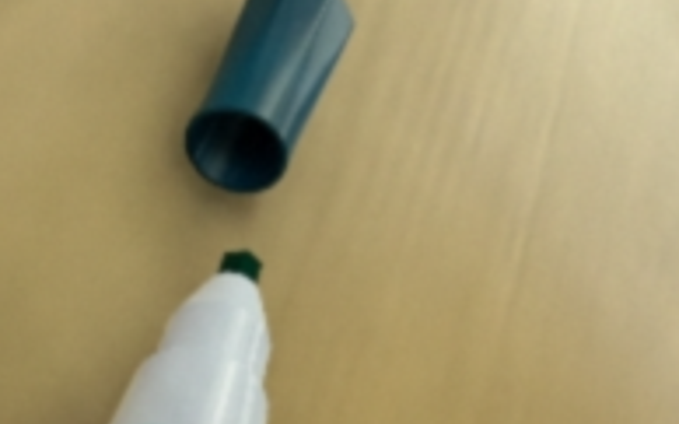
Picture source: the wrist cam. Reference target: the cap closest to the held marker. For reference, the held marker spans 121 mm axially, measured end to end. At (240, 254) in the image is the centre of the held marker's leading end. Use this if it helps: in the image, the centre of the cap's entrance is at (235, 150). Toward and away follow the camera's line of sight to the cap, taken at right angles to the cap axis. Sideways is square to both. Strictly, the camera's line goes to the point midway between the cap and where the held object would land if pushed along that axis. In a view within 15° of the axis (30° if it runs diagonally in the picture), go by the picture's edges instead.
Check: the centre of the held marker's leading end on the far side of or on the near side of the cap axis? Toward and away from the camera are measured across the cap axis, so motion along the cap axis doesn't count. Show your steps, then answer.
Leading end at (240, 254), cap at (235, 150)
Gap along the axis ≈ 21.7 mm
Pushed straight in, it lands at (284, 150)
Its miss has a component of 20.6 px to the near side
Scale that way ≈ 5.79 px/mm
Offset = 20.6 / 5.79 = 3.6 mm
=> Near side
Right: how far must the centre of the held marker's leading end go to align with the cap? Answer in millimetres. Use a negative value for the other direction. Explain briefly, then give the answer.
Leading end at (240, 254), cap at (235, 150)
Gap along the axis ≈ 21.7 mm
Pushed straight in, it lands at (284, 150)
Its miss has a component of 44.7 px right
Scale that way ≈ 7.52 px/mm
Offset = 44.7 / 7.52 = 5.9 mm
=> -5.9
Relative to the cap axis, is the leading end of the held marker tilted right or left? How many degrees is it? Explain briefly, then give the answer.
Leading end at (240, 254)
20 mm back along its center line: (203, 370)
If it were straight, that would be at (191, 367)
The difference has a component of 12.0 px right
At about 8.93 px/mm, that's 12.0 / 8.93 = 1.3 mm
Its tail end leans asin(1.3 / 20) = 4° that way, so its leading end points left
=> Left, 4 deg
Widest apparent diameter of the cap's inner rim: 97 px
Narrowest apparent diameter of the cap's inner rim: 74 px
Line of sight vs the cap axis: 40 deg
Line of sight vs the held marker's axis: 43 deg
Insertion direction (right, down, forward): [0.24, -0.58, 0.78]
